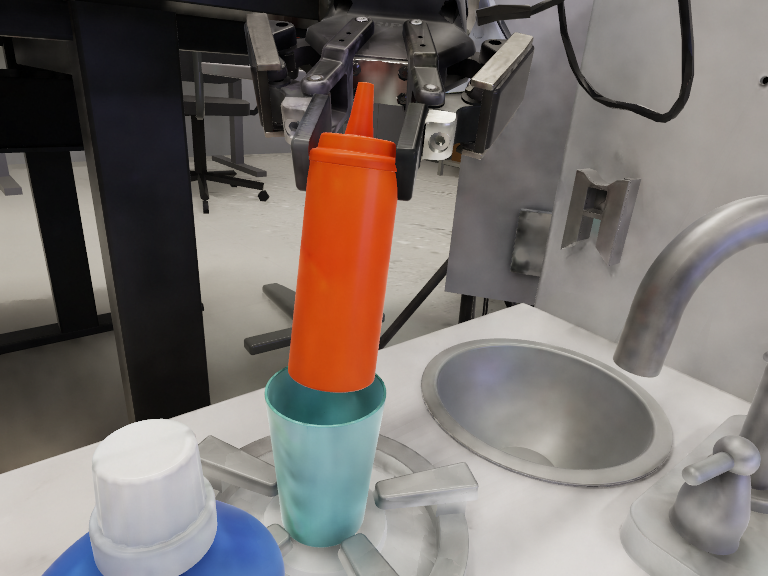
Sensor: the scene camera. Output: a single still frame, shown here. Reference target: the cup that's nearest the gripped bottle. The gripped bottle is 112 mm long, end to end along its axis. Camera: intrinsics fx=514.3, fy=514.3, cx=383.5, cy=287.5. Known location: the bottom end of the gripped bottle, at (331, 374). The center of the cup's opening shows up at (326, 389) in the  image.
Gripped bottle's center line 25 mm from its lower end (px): (338, 315)
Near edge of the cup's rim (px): (324, 425)
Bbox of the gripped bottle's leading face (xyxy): [287, 358, 374, 393]
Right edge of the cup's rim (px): (383, 389)
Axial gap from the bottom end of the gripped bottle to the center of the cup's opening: 5.4 mm
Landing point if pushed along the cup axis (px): (331, 385)

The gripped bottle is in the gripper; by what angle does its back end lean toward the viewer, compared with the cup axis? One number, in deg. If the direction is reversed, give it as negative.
-9

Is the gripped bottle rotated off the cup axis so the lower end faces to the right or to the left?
Left
